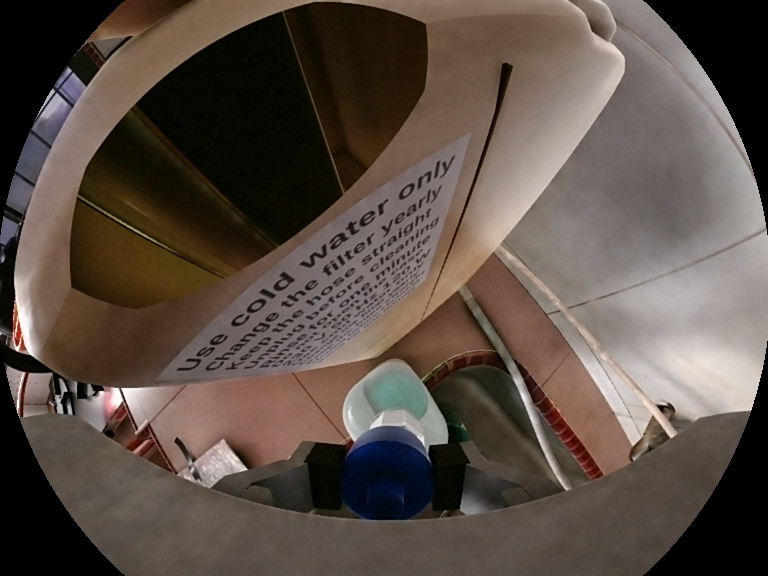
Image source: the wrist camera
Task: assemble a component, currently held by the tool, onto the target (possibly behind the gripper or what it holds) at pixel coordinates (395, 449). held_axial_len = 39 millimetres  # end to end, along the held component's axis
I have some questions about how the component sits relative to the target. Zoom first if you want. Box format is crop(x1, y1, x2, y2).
crop(290, 340, 480, 530)
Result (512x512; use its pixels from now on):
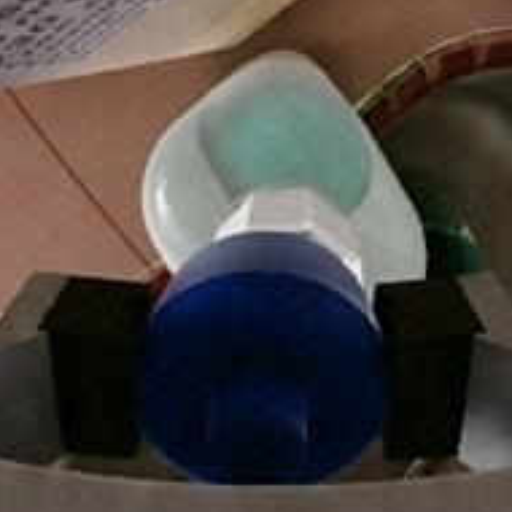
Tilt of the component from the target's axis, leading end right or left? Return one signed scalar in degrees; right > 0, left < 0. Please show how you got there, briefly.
Leading end at (264, 325)
30 mm back along its center line: (257, 418)
If it were straight, that would be at (254, 435)
The difference has a component of 1.8 px right
At about 10.15 px/mm, that's 1.8 / 10.15 = 0.2 mm
Its rear end leans asin(0.2 / 30) = 0° that way
Answer: 0
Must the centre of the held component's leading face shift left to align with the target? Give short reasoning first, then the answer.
Leading end at (264, 325), target at (284, 294)
Gap along the axis ≈ 3.4 mm
Pushed straight on, it lands at (265, 316)
Its miss has a component of 18.3 px left
Scale that way ≈ 7.09 px/mm
Offset = 18.3 / 7.09 = 2.6 mm
Answer: no
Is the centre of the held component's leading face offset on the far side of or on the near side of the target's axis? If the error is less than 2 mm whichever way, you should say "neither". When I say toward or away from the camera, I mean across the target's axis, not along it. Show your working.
Leading end at (264, 325), target at (284, 294)
Gap along the axis ≈ 3.4 mm
Pushed straight on, it lands at (265, 316)
Its miss has a component of 23.4 px to the far side
Scale that way ≈ 6.16 px/mm
Offset = 23.4 / 6.16 = 3.8 mm
Answer: far side
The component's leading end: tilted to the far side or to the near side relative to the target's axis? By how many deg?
4 degrees to the far side
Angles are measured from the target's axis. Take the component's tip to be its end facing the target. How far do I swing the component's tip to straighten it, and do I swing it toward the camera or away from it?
4°, toward the camera
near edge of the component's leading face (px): (268, 229)
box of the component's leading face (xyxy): [160, 229, 368, 413]
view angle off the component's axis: 19 degrees
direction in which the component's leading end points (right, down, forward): [0.04, 0.30, 0.95]
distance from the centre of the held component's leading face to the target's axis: 4.6 mm
